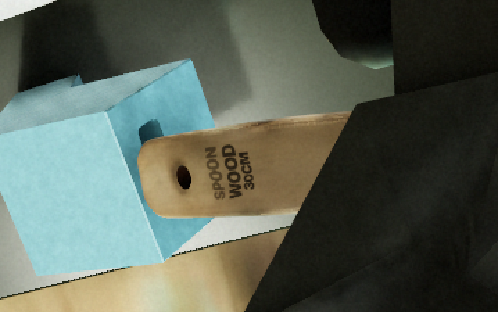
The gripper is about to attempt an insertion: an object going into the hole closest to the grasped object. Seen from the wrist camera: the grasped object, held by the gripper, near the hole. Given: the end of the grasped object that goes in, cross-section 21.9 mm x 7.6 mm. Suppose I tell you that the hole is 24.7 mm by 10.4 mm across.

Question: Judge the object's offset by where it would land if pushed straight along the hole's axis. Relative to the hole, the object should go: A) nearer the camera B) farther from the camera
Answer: B
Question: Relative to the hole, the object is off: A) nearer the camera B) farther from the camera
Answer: A
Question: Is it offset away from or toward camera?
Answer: Toward
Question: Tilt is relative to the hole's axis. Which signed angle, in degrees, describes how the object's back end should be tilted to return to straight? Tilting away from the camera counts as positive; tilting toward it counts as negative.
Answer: +17°
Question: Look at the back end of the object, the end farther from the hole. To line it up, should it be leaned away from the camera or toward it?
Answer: Away
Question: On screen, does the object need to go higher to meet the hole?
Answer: Yes
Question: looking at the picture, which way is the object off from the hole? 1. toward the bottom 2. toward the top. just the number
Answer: 1
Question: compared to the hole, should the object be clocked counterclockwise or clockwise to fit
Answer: counterclockwise
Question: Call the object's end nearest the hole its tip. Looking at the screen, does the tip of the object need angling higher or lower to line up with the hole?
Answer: Lower
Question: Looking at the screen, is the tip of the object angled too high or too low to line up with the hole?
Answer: Too high
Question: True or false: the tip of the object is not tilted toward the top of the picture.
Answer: False
